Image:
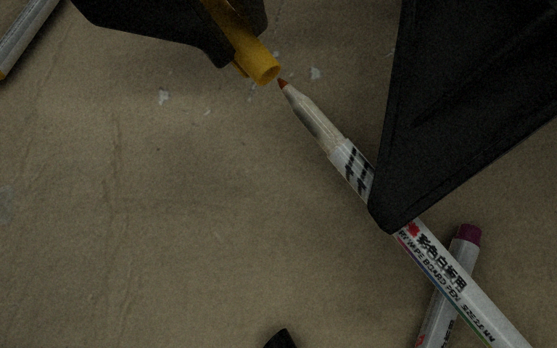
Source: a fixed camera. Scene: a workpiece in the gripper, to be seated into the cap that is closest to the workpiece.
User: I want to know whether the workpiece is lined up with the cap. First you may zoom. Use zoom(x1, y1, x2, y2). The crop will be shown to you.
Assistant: zoom(230, 50, 330, 150)
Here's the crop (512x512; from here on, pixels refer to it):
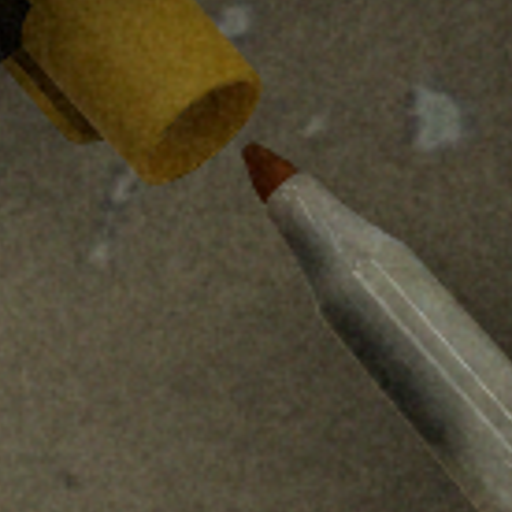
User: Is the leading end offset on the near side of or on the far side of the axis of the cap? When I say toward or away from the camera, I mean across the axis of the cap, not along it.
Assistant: far side
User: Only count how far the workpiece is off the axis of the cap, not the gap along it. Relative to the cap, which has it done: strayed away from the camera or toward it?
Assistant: away
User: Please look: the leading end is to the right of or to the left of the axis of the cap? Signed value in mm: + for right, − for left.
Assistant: 1.7
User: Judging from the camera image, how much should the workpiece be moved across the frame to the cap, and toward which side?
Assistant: 1.7 mm toward the left
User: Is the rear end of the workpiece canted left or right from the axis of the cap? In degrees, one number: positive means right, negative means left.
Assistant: 0
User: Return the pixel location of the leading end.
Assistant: (247, 146)
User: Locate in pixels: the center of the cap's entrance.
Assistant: (202, 130)
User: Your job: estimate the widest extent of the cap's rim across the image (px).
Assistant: 135 px
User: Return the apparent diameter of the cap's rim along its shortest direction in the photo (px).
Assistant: 47 px
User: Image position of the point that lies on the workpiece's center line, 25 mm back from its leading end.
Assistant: (470, 405)
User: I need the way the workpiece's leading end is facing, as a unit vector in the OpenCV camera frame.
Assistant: [-0.62, -0.75, 0.22]
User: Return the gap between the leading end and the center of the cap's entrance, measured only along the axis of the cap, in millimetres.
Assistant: 0.8 mm
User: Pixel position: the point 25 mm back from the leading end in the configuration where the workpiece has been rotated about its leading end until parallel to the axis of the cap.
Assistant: (471, 405)
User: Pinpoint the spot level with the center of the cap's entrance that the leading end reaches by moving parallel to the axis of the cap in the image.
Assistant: (240, 138)
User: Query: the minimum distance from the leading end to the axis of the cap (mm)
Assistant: 6.4 mm
